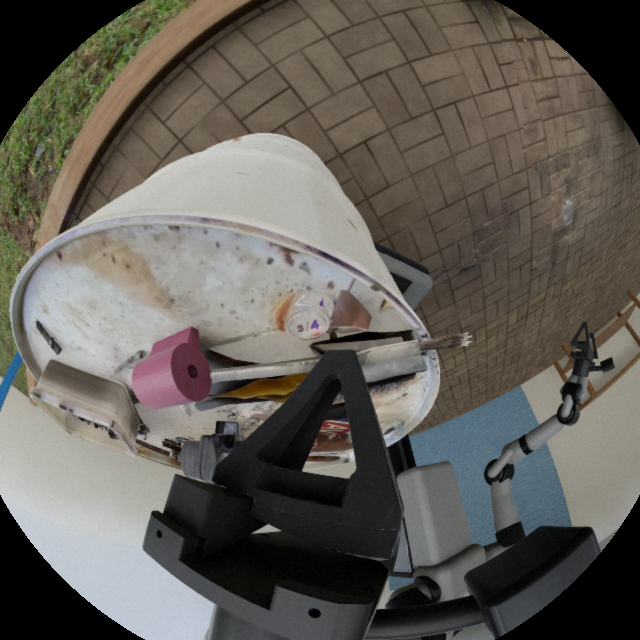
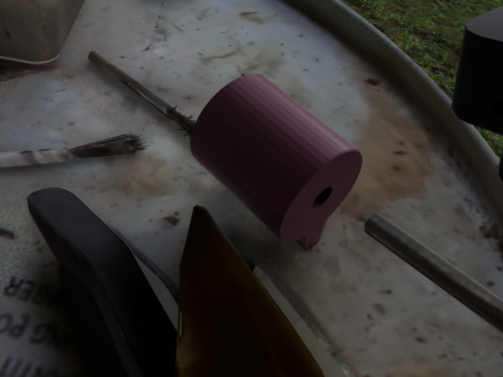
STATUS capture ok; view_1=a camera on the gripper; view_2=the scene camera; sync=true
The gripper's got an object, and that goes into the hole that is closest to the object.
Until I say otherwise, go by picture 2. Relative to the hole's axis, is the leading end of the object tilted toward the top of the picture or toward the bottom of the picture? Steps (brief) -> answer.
Leading end at [369, 220]
30 mm back along its center line: [445, 278]
If it were straight, that would be at [444, 284]
The difference has a component of 4.5 px toward the top of the picture
At about 3.38 px/mm, that's 4.5 / 3.38 = 1.3 mm
Its back end leans asin(1.3 / 30) = 2° that way, so its leading end points toward the bottom of the picture
Final answer: down
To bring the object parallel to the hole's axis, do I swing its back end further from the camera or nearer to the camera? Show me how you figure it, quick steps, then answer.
If it were straight, the object would be seen about 75° from end-on
It's seen about 67° from end-on
Its back end leans 75 - 67 = 8° nearer to the camera, so its leading end points further from the camera
Final answer: further
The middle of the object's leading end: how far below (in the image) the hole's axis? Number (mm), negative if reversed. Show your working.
Leading end at [369, 220], hole at [322, 198]
Gap along the axis ≈ 19.5 mm
Pushed straight in, it lands at [326, 184]
Its miss has a component of 13.1 px toward the top of the picture
Scale that way ≈ 2.93 px/mm
Offset = 13.1 / 2.93 = 4.5 mm
Final answer: -4.5
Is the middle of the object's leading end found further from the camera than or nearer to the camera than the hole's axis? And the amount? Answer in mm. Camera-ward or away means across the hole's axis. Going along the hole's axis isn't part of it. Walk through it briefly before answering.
Picture 2: leading end at [369, 220], hole at [322, 198]
Picture 1: leading end at [212, 375], hole at [192, 371]
Let g be the gap along the axis, d the offset away from picture 2's camera, and s the offset downward in picture 2
s ≈ -4.5 mm
In picture 2 it looks 16.3 mm out along the axis: 0.94 g + 0.34 d = 16.3
In picture 1 it looks 6.2 mm across the axis (down is positive): -1.0 d + 0.01 s = 6.2
Solving: g = 19.6 mm, d = -6.2 mm
Final answer: nearer, 6.2 mm
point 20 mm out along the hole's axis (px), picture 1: [214, 364]
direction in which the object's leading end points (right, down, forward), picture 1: [-0.96, 0.17, 0.24]
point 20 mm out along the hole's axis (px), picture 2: [365, 235]
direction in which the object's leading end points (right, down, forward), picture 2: [-0.63, -0.54, 0.56]
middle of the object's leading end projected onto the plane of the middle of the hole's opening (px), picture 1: [191, 381]
